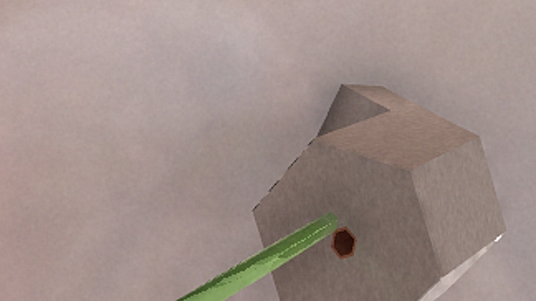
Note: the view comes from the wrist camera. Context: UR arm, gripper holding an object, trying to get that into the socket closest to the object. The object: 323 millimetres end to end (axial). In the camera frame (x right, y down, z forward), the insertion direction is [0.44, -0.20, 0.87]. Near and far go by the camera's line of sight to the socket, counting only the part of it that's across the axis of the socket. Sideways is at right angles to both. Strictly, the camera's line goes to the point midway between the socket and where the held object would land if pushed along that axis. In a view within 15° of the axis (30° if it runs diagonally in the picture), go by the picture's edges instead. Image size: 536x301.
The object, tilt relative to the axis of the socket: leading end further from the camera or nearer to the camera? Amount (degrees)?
6° further

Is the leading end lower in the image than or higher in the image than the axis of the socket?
Higher

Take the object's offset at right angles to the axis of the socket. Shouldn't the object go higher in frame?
No

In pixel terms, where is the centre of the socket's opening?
(343, 243)

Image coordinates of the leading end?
(331, 221)

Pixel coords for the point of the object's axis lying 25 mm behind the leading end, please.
(276, 252)

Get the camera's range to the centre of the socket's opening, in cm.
21.5 cm

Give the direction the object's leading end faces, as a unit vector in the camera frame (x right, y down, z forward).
[0.35, -0.18, 0.92]

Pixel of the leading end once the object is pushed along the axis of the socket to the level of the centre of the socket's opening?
(333, 220)

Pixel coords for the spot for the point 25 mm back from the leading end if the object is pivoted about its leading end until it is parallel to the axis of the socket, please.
(262, 256)
